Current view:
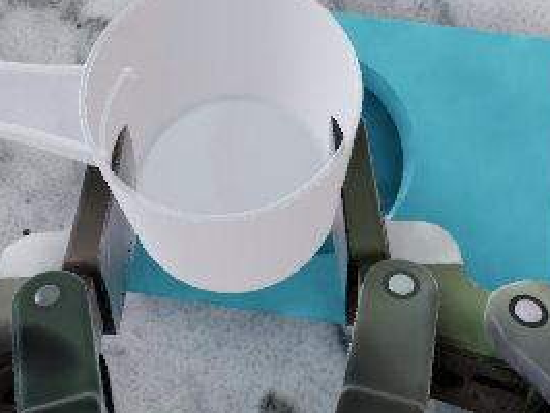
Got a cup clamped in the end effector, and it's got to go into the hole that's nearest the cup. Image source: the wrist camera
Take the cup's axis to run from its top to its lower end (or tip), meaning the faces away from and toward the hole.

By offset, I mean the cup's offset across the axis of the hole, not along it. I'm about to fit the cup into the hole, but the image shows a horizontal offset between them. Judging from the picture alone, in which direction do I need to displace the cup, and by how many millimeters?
Right, 17.4 mm.
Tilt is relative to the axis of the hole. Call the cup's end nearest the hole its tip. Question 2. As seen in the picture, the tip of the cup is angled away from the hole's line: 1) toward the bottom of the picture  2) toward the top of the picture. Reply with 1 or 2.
1
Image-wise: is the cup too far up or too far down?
Too far down
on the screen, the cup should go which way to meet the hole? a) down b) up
b
